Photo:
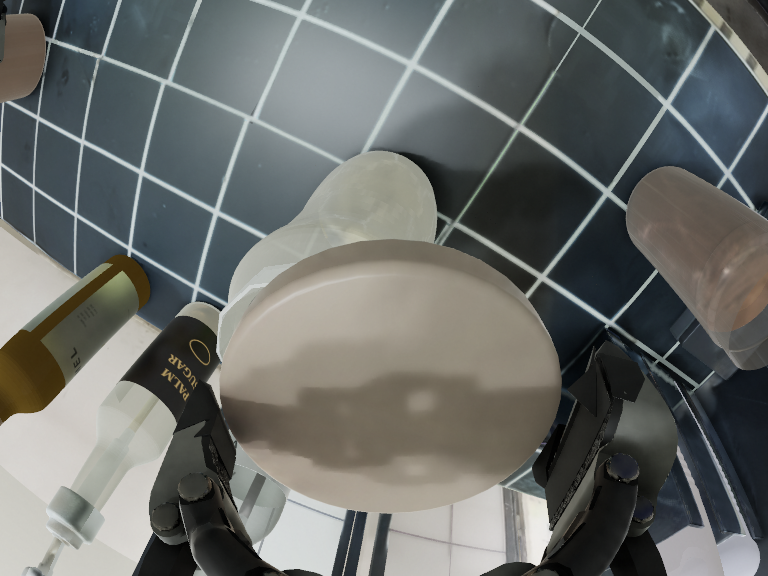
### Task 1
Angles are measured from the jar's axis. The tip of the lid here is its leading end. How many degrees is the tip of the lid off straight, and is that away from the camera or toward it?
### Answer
5°, away from the camera
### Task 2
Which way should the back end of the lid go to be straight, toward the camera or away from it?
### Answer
Away from the camera, by 5°.
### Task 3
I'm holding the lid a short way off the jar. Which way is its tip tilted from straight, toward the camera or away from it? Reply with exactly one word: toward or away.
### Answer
away
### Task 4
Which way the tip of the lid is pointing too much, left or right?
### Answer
It points too much to the left.
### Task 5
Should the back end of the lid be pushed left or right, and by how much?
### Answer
Left, 6°
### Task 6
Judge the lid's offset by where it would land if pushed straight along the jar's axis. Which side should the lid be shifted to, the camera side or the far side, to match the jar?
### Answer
The far side, 15 mm.
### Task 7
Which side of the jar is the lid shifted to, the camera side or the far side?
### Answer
The camera side, 15 mm.
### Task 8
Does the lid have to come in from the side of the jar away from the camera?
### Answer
No
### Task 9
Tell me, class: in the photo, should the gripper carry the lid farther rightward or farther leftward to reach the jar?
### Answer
It should carry it farther leftward.
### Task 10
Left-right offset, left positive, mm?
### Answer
-30 mm
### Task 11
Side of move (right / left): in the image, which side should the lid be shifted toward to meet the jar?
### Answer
Left
